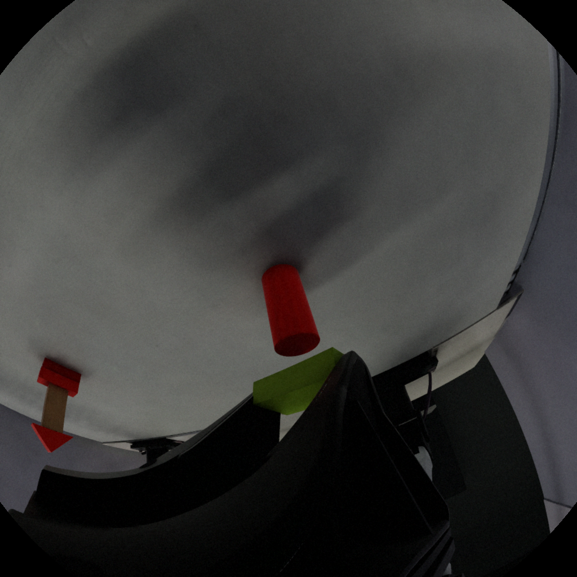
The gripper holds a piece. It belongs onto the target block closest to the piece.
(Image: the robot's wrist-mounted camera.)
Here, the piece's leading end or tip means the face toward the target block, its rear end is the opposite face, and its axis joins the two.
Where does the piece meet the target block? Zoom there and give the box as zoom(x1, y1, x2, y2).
zoom(220, 270, 390, 440)
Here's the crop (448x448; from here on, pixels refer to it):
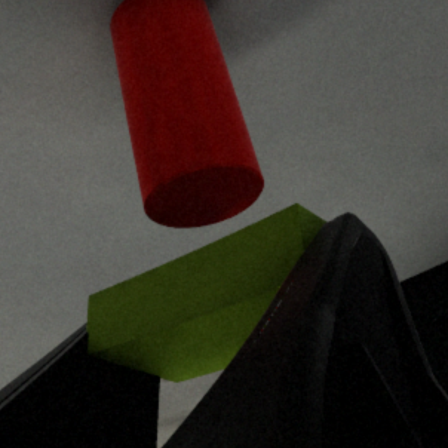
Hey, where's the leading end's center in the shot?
[226, 277]
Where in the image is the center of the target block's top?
[205, 199]
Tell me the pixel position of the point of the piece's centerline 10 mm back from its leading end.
[229, 325]
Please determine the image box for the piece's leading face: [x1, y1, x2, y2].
[87, 201, 374, 328]
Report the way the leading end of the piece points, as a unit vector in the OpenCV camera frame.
[-0.02, -0.70, 0.72]
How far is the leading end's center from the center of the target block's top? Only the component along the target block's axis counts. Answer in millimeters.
16.4 mm
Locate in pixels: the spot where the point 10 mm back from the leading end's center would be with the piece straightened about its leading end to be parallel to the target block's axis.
[238, 325]
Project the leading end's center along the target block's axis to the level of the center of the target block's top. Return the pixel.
[207, 204]
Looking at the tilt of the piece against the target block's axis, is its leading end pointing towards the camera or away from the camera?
away
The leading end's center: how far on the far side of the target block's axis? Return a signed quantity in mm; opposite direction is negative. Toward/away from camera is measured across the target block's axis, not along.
+2.0
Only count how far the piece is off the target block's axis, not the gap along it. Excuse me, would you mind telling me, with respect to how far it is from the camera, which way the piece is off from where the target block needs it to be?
Too far from the camera
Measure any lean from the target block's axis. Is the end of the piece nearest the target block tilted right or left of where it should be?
right
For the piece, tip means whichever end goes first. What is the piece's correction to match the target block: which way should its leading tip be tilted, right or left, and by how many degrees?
Left, 10 degrees
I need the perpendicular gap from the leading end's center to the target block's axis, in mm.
2.0
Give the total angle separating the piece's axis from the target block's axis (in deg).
11
